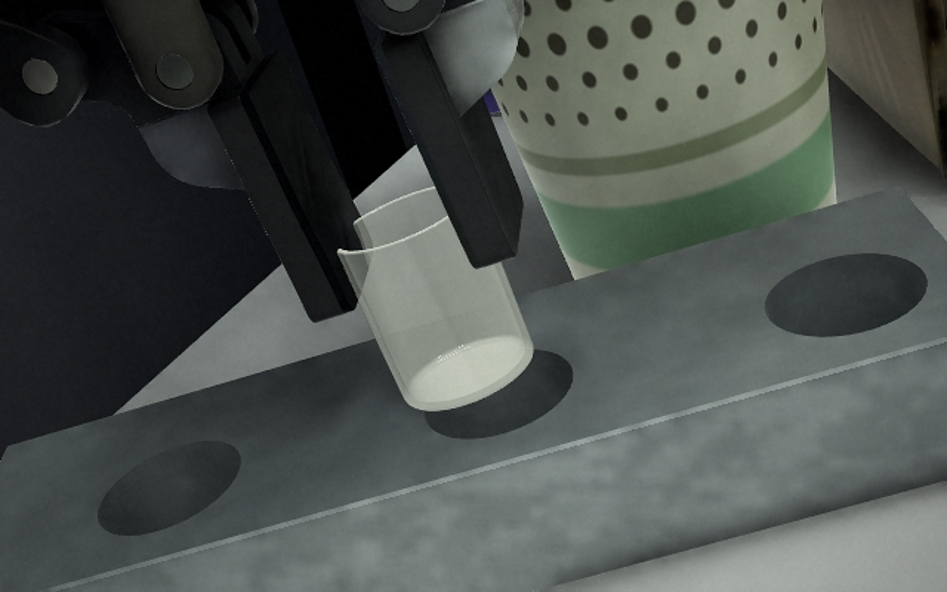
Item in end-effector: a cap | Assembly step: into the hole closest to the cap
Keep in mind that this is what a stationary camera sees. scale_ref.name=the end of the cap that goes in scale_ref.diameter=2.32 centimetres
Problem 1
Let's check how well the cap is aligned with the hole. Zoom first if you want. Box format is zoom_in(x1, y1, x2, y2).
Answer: zoom_in(320, 90, 730, 500)
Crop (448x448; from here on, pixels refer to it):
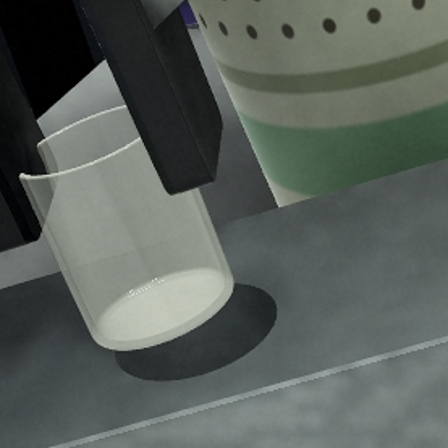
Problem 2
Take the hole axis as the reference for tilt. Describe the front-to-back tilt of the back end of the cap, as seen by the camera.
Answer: Leaning away from the camera
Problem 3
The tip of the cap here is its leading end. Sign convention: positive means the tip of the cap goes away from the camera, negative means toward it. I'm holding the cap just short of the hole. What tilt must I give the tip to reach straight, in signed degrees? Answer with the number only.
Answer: 6
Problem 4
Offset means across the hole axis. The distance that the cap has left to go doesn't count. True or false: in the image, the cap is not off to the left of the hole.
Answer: False
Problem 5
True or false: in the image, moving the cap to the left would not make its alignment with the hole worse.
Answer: False
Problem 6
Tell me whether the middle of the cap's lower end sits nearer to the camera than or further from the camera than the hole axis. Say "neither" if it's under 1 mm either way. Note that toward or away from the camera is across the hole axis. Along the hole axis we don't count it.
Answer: further
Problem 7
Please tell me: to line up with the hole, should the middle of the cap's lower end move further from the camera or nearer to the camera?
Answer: nearer
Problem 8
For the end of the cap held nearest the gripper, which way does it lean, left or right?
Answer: left
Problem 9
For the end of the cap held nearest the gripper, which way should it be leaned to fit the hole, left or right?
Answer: right
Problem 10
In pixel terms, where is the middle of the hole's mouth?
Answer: (195, 330)
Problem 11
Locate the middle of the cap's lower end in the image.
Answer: (164, 311)
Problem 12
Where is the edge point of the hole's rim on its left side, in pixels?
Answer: (115, 358)
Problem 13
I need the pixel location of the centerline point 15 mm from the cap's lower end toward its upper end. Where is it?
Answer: (127, 223)
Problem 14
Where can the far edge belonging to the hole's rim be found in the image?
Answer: (181, 292)
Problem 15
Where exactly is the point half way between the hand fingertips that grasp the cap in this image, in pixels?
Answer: (112, 185)
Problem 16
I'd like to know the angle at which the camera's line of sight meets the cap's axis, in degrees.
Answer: 67°
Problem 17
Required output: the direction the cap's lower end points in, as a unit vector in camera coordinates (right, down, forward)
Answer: [0.36, 0.87, 0.34]
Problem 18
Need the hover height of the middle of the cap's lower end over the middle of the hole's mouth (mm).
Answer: 2 mm
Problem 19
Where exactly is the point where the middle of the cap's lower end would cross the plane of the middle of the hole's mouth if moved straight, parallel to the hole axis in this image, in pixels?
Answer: (168, 322)
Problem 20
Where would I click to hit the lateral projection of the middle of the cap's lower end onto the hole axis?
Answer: (191, 318)
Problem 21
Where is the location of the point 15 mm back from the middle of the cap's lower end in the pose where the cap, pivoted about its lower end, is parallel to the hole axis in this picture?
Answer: (134, 225)
